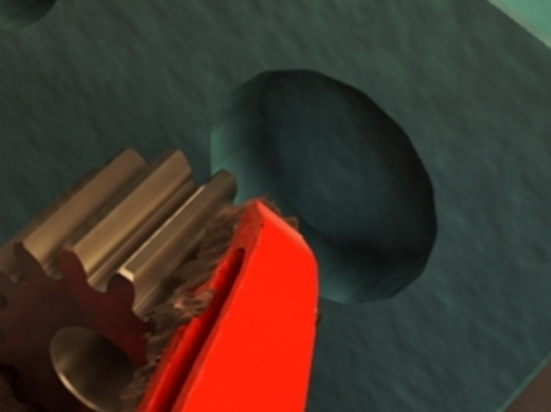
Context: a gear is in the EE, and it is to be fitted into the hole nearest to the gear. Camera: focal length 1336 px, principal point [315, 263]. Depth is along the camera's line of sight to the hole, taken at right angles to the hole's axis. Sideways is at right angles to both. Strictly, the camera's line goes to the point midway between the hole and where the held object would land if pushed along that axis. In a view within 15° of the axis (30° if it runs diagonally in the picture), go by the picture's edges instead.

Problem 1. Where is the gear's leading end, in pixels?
[196, 268]
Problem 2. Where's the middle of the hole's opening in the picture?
[318, 191]
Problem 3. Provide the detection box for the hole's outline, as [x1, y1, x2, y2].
[211, 69, 437, 303]
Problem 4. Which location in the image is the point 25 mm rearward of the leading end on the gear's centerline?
[99, 372]
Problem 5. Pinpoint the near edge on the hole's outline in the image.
[397, 123]
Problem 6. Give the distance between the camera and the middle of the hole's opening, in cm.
21.9 cm
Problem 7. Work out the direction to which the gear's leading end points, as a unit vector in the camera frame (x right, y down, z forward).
[0.46, -0.56, 0.69]
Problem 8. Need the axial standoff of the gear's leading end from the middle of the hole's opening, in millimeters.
30 mm
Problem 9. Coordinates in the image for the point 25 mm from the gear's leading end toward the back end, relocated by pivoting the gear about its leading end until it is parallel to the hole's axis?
[90, 359]
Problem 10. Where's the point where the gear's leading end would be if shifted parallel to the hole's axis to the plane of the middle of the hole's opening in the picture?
[300, 179]
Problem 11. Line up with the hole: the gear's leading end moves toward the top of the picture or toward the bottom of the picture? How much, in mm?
down, 3 mm
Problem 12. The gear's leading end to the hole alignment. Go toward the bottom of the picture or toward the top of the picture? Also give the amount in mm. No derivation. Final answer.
down, 3 mm
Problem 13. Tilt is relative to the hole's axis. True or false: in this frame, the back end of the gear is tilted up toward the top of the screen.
False
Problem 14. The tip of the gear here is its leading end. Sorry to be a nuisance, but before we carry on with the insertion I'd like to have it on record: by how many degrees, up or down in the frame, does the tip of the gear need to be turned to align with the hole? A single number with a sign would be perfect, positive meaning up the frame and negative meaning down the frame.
-5°
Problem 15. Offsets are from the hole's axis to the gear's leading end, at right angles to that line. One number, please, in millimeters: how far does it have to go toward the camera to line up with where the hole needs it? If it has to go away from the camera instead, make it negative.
+1 mm
